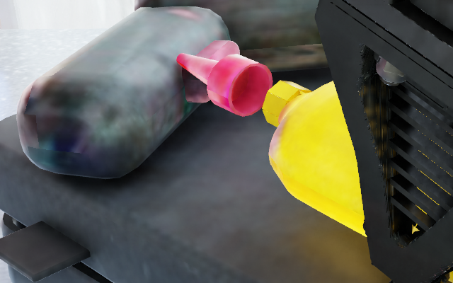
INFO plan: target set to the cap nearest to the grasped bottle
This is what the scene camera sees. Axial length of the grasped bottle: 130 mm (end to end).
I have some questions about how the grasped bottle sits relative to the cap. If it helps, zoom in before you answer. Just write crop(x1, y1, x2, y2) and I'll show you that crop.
crop(220, 20, 390, 190)
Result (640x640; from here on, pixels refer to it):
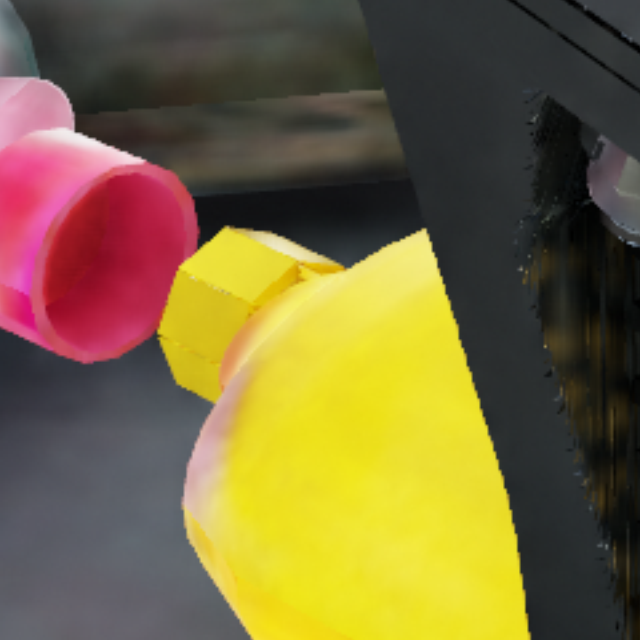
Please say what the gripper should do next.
It's lined up and straight, so slide it straight in.
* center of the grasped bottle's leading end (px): (225, 308)
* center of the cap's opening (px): (113, 262)
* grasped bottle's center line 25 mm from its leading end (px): (431, 408)
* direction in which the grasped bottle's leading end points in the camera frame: [-0.63, -0.35, 0.69]
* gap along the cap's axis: 1.5 cm
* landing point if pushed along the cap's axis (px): (116, 255)
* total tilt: 0.7°
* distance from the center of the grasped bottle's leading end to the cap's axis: 0.1 cm
